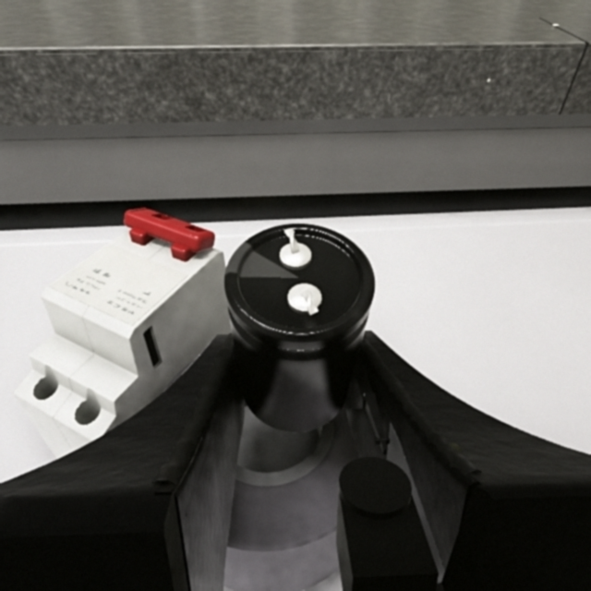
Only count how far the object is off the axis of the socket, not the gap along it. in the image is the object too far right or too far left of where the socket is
too far right
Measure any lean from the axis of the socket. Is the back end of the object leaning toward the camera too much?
Yes
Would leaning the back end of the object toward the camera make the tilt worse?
Yes
